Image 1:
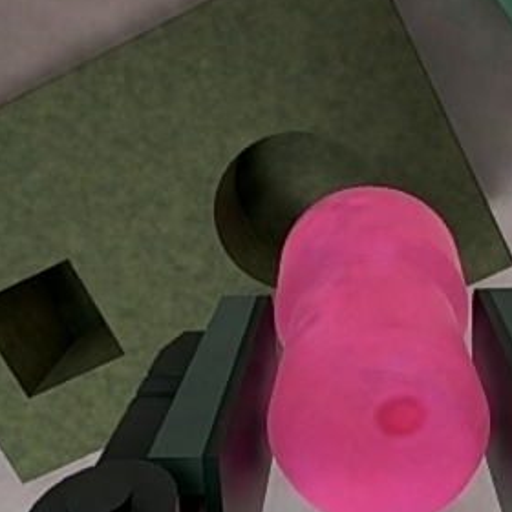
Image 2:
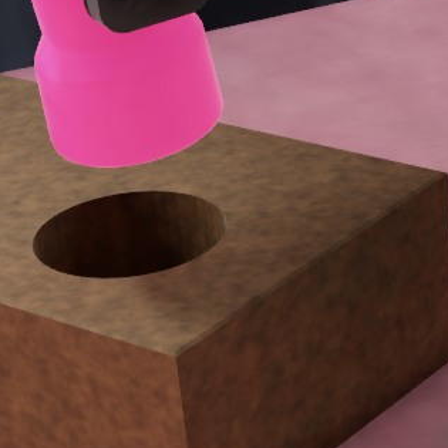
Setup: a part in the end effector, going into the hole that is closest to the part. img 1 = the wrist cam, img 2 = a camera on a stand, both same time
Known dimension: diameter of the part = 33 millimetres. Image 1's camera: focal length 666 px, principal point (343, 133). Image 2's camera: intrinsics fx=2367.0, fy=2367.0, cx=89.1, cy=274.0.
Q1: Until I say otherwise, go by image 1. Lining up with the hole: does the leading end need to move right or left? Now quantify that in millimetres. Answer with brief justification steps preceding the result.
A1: Leading end at (369, 263), hole at (297, 213)
Gap along the axis ≈ 28.1 mm
Pushed straight in, it lands at (365, 217)
Its miss has a component of 67.5 px right
Scale that way ≈ 4.33 px/mm
Offset = 67.5 / 4.33 = 15.6 mm
Answer: 15.6 mm left
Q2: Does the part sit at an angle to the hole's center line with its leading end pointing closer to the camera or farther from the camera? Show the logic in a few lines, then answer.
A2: Leading end at (369, 263)
30 mm back along its center line: (374, 361)
If it were straight, that would be at (375, 342)
The difference has a component of 19.4 px farther from the camera
At about 6.27 px/mm, that's 19.4 / 6.27 = 3.1 mm
Its tail end leans asin(3.1 / 30) = 6° that way, so its leading end points closer to the camera
Answer: closer
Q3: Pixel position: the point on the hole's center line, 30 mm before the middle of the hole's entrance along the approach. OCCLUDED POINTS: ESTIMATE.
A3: (286, 263)
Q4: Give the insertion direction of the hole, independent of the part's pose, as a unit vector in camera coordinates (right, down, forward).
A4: [0.00, -0.19, 0.98]
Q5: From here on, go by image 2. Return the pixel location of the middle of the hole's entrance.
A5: (129, 233)
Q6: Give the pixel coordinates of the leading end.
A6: (138, 129)
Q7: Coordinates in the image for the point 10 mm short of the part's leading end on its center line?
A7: (127, 82)
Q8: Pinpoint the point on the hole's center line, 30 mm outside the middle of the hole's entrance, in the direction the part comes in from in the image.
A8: (110, 93)
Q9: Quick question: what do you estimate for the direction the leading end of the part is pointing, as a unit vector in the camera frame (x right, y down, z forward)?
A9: [0.22, 0.86, 0.47]
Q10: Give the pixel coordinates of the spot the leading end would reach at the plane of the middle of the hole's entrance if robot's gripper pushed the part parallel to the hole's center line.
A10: (156, 262)
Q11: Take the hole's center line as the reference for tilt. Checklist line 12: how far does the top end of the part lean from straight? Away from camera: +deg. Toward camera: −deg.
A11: -2°
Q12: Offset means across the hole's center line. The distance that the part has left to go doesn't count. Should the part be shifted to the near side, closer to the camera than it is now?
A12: No
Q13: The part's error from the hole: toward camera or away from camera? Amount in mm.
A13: Toward camera, 14.9 mm.
